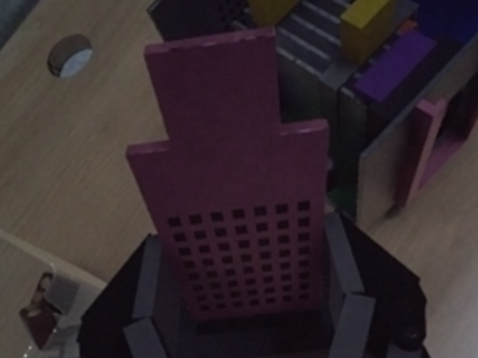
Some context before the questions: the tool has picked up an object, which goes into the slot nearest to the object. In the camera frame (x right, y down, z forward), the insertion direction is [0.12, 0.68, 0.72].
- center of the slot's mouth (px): (258, 322)
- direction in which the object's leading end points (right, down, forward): [0.11, 0.62, 0.78]

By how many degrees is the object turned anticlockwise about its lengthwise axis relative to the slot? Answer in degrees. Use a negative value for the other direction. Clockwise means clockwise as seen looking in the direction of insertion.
0
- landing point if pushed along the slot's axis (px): (258, 323)
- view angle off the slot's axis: 37°

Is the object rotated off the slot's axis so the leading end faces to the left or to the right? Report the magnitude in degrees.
0°
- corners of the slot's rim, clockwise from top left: (196, 323), (319, 309), (322, 321), (195, 336)
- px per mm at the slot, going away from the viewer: 1.7
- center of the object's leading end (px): (256, 312)

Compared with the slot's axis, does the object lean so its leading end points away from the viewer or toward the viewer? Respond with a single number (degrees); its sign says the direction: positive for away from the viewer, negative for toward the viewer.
4

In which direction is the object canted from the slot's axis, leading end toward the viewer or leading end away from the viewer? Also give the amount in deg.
away, 4°
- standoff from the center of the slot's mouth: 8 mm
